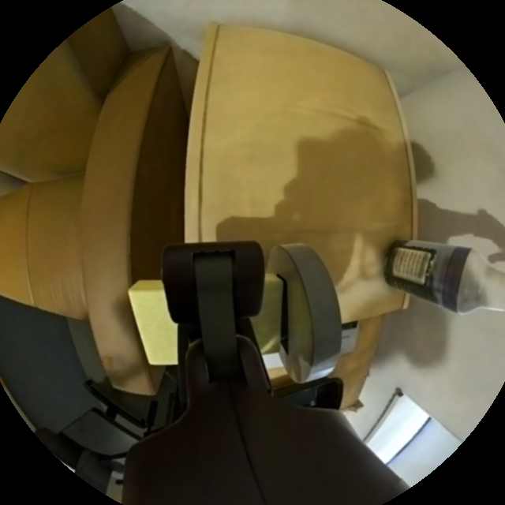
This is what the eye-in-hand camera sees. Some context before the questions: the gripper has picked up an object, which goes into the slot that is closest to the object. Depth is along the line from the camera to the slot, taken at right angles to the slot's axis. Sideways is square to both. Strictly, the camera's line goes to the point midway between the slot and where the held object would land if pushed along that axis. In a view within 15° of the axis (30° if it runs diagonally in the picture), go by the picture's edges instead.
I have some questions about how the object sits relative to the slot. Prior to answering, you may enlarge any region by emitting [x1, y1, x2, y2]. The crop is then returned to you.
[90, 180, 340, 430]
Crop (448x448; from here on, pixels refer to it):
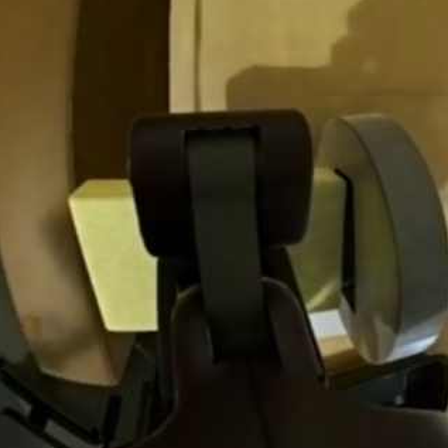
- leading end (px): (336, 240)
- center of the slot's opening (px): (345, 243)
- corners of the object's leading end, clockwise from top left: (329, 167), (349, 180), (342, 309), (326, 285)
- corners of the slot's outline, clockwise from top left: (334, 165), (352, 180), (355, 317), (339, 288)
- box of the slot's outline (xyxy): [334, 165, 355, 317]
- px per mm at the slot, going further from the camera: 0.5
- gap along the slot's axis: 5 mm
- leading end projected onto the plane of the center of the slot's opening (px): (346, 238)
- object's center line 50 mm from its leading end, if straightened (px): (230, 255)
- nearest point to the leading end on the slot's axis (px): (336, 244)

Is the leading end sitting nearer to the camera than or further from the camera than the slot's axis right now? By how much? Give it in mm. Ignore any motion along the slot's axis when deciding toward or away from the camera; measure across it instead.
Can't tell exactly from this view: probably between 5 mm nearer and 6 mm further. A closer look or another angle would help.

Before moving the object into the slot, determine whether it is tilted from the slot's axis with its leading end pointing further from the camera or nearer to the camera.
further

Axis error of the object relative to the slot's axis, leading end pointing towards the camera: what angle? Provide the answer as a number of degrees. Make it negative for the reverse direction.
-7

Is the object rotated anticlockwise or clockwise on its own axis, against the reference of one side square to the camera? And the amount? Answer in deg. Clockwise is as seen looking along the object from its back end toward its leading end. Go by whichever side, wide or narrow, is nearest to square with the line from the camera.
clockwise, 29 degrees

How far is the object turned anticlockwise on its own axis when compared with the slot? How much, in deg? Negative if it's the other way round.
-1
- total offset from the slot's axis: 4 mm
